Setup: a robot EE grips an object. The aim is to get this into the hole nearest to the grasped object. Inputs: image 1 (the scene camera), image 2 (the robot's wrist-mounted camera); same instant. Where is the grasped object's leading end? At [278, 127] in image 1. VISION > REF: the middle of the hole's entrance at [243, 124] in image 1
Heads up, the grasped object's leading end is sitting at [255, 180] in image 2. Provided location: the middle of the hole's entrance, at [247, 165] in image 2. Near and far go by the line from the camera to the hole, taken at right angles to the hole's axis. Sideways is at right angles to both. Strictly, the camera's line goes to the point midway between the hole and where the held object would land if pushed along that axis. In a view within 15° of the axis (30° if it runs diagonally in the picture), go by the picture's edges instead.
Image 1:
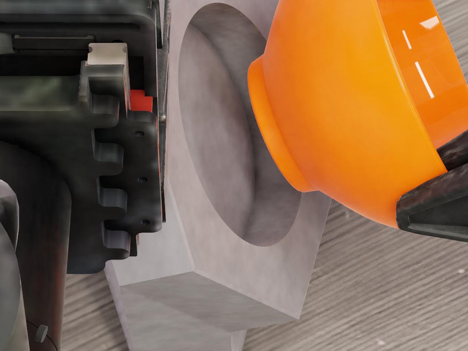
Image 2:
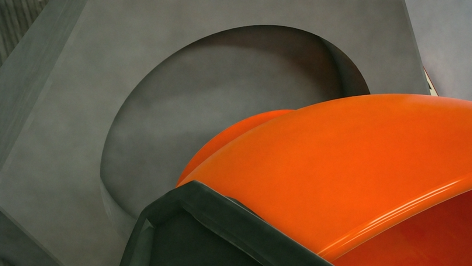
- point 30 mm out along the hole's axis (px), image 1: [320, 105]
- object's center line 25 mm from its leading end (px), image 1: [344, 100]
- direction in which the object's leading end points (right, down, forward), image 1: [-0.89, 0.35, 0.29]
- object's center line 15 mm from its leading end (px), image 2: [281, 220]
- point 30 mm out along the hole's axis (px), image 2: [287, 227]
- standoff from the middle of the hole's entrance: 14.8 mm
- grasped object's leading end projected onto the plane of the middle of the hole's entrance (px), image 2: [238, 152]
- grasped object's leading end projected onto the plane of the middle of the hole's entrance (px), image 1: [240, 136]
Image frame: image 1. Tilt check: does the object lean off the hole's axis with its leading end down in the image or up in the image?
down
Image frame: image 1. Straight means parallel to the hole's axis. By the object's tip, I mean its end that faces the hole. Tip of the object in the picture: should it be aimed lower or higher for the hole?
higher
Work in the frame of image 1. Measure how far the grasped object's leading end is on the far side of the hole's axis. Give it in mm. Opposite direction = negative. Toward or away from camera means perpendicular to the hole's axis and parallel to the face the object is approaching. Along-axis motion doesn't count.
-4.6
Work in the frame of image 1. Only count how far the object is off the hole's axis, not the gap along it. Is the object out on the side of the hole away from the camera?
No
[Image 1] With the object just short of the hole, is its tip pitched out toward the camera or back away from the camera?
Out toward the camera
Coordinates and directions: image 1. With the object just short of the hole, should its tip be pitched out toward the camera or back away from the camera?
Back away from the camera
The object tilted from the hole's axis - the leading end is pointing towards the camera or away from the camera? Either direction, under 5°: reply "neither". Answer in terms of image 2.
towards
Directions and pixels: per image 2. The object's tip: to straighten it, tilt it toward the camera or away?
Away, by 13°.
